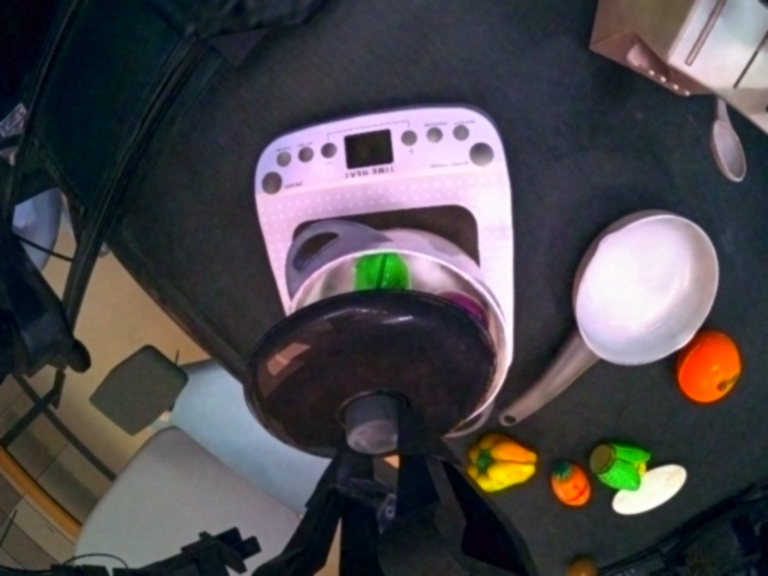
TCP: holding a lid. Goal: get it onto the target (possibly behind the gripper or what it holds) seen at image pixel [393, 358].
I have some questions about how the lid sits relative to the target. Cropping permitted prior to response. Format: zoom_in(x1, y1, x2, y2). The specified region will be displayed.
zoom_in(170, 180, 550, 560)
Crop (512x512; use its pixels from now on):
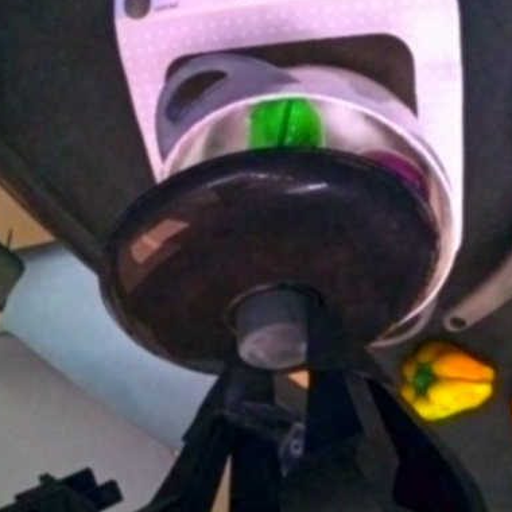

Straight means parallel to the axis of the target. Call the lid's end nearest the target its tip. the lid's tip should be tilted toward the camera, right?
no

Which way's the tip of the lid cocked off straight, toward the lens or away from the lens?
Toward

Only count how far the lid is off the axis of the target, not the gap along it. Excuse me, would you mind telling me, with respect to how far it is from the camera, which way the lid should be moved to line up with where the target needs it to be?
Nearer the camera

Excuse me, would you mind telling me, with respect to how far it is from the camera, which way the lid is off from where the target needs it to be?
Too far from the camera

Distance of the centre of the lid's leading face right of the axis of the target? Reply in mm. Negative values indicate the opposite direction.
-5.6

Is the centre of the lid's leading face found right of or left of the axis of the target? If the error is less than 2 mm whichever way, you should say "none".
left

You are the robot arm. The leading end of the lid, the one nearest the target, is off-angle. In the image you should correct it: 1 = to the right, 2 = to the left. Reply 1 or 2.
1

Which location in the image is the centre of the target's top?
(300, 241)

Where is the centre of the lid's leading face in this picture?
(273, 282)

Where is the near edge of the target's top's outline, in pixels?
(338, 97)

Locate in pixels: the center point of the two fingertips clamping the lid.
(288, 335)

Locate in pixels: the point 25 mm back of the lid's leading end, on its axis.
(284, 345)

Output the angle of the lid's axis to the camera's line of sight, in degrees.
52.0°

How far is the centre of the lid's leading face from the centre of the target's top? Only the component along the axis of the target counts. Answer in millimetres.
23.8 mm

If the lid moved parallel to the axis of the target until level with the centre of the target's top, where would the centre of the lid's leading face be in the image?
(285, 240)
